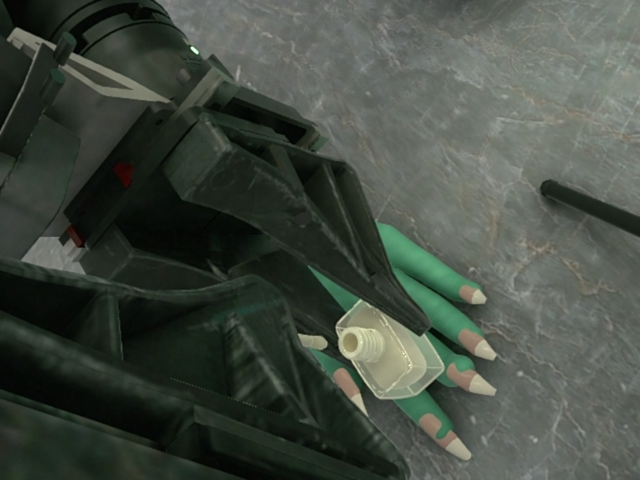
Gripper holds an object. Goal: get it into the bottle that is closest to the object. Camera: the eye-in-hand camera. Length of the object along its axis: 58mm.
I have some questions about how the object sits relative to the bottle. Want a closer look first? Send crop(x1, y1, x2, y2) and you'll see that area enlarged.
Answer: crop(290, 290, 390, 390)
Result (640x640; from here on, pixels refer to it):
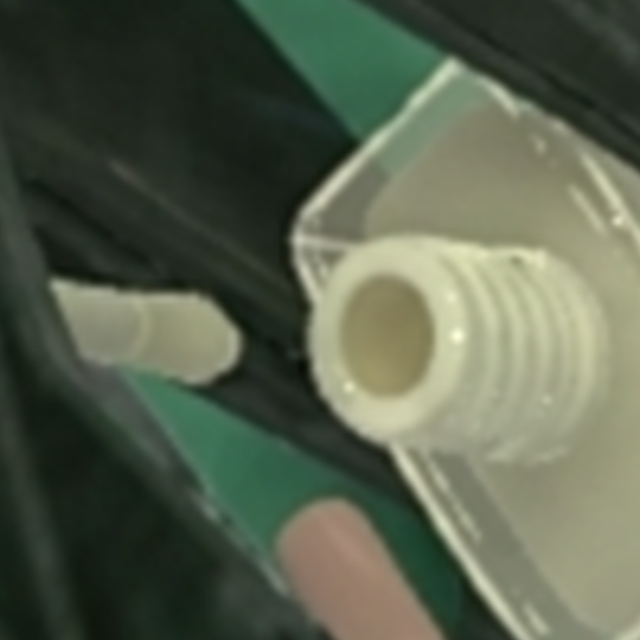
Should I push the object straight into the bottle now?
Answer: Not yet. Shift the object 2 mm toward the top of the picture and 3 mm to the near side. Then guide it straight in.
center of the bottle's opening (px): (383, 336)
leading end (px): (224, 344)
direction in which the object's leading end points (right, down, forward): [0.57, 0.23, 0.79]
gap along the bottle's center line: 10 mm
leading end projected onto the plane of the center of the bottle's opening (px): (332, 363)
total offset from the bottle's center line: 4 mm
